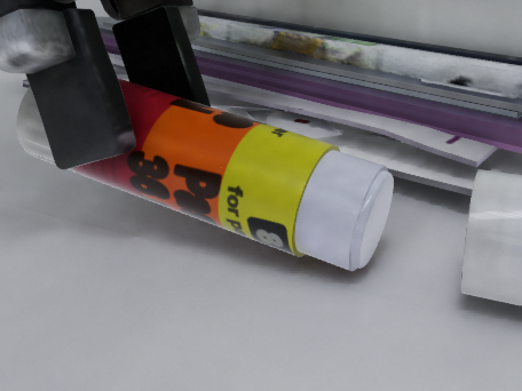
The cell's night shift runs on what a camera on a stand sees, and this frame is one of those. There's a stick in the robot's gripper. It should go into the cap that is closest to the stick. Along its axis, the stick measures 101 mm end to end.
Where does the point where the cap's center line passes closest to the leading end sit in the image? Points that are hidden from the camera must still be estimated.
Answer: (378, 213)
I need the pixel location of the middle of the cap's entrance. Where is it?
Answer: (470, 229)
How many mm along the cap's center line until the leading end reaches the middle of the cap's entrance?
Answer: 23 mm
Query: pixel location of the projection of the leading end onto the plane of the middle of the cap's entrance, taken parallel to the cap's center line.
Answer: (469, 237)
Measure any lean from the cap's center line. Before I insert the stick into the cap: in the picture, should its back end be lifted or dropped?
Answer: Dropped
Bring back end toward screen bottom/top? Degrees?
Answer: Toward screen bottom, 8°
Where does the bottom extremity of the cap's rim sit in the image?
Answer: (463, 289)
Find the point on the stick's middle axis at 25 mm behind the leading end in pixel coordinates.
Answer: (287, 189)
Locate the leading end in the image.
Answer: (377, 220)
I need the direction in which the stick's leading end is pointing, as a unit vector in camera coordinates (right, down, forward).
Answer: [0.92, 0.26, -0.28]
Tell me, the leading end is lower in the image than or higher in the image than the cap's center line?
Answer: lower
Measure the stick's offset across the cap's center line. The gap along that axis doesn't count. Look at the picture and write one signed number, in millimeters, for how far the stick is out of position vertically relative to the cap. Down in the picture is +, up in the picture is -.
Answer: +2 mm
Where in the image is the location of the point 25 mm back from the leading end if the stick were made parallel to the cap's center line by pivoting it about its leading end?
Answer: (284, 204)
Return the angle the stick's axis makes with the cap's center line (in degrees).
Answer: 9
